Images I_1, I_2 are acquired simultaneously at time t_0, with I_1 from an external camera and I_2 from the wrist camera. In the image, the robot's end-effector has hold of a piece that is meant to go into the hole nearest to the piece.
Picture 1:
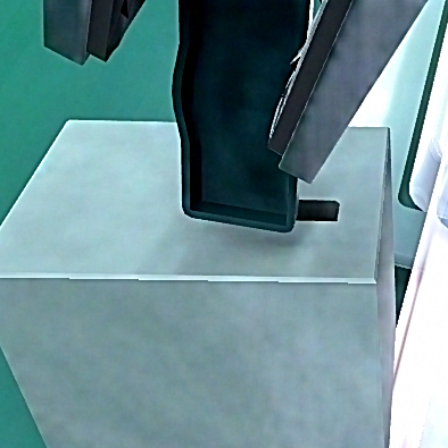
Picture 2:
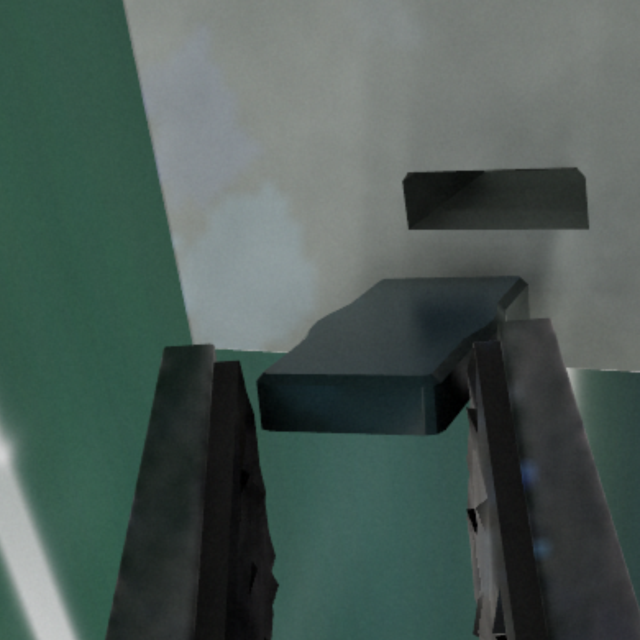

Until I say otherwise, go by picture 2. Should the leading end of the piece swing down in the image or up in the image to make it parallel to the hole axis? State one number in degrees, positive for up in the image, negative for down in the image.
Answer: 8
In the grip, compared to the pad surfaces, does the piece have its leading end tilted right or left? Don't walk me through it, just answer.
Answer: right
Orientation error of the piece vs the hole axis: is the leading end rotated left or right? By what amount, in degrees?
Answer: 8 degrees left
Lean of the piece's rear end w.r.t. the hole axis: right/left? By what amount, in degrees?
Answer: 8 degrees right
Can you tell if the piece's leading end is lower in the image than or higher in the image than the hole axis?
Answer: lower
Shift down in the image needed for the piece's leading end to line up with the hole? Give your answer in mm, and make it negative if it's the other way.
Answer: -9.2
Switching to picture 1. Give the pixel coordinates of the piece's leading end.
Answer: (241, 218)
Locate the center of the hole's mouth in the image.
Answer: (276, 209)
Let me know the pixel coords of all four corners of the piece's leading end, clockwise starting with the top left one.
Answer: (189, 202), (297, 220), (293, 234), (182, 216)
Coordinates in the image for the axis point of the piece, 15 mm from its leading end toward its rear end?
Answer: (244, 111)
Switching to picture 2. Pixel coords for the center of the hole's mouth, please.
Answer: (492, 200)
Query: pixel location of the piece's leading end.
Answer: (454, 298)
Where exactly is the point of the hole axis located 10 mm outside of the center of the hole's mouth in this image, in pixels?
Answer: (450, 234)
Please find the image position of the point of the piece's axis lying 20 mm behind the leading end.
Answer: (393, 356)
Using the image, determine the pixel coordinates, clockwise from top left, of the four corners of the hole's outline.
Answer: (401, 172), (584, 167), (589, 229), (408, 229)
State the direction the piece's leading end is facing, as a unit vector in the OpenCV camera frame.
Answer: [0.40, -0.34, 0.85]
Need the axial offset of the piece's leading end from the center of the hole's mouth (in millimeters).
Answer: 3.8
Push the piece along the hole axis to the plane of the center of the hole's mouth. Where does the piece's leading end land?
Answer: (469, 284)
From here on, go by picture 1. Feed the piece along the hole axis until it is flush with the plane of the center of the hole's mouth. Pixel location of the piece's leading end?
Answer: (245, 241)
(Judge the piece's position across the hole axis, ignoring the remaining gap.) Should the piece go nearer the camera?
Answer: No
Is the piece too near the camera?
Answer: Yes
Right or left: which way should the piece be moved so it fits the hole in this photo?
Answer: right
